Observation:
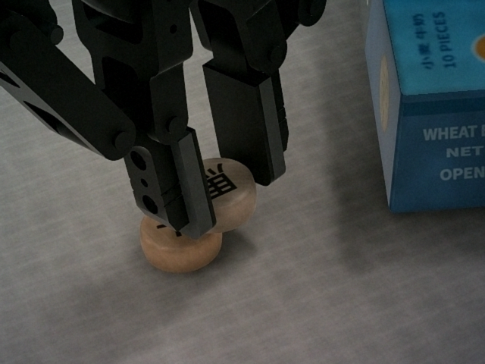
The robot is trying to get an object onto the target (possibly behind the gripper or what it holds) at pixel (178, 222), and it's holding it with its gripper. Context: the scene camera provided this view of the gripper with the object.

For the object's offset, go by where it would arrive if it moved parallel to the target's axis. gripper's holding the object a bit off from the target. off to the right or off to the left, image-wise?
to the right

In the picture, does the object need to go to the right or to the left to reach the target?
It needs to go to the left.
